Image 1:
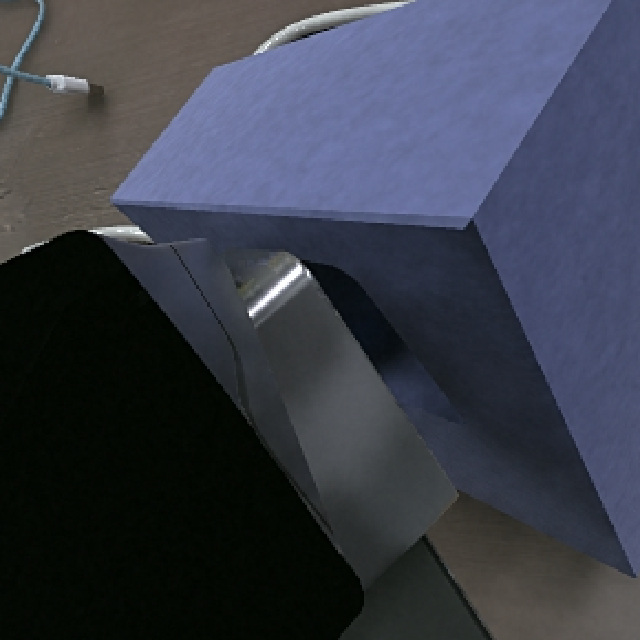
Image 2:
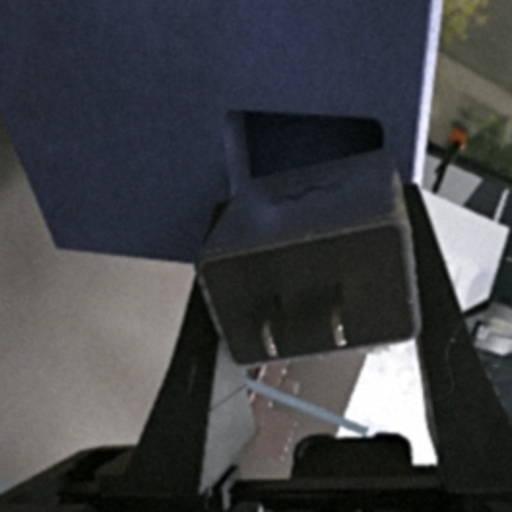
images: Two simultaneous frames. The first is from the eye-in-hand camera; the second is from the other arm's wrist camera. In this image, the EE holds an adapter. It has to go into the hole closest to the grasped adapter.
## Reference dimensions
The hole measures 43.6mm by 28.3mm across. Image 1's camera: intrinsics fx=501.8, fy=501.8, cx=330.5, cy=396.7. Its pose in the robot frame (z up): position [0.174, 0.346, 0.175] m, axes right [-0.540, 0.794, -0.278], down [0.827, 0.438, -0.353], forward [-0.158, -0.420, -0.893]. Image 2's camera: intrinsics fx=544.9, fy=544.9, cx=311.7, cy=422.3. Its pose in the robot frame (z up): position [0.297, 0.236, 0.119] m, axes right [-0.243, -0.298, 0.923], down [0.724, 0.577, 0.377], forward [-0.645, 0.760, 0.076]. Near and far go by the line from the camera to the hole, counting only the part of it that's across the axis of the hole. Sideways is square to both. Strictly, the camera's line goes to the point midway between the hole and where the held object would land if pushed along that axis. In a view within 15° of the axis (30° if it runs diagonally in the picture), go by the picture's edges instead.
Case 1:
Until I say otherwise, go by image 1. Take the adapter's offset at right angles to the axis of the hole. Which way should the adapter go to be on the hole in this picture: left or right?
left

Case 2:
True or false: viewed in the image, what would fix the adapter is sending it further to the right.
False

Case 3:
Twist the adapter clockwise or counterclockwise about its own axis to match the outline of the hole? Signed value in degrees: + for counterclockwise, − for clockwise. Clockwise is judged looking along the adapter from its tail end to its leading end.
-13

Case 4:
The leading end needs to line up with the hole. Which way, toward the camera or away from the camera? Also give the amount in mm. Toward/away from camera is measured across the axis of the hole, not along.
away, 12 mm

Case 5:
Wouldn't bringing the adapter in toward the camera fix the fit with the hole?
No

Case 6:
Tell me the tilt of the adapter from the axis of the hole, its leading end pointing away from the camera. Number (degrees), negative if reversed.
1

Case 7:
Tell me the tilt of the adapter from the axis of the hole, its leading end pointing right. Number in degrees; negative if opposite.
14

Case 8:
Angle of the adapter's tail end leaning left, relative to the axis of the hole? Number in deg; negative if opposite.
14
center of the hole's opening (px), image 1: (356, 344)
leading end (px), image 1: (345, 371)
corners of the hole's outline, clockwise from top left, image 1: (224, 247), (347, 267), (471, 429), (360, 385)
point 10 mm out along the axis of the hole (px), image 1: (323, 393)
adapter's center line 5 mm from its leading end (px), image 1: (320, 395)
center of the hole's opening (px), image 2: (302, 169)
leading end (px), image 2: (323, 216)
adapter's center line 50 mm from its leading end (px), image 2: (310, 297)
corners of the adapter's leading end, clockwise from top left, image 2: (234, 182), (393, 145), (406, 248), (262, 276)
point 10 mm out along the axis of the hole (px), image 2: (292, 186)
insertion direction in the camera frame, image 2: [0.24, -0.72, 0.65]
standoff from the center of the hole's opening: 7 mm
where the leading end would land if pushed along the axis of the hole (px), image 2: (329, 203)
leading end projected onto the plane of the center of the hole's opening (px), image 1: (373, 329)

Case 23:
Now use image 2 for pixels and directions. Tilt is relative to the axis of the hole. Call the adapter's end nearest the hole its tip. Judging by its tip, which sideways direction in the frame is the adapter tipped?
Left

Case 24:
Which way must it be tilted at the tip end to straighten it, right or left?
right
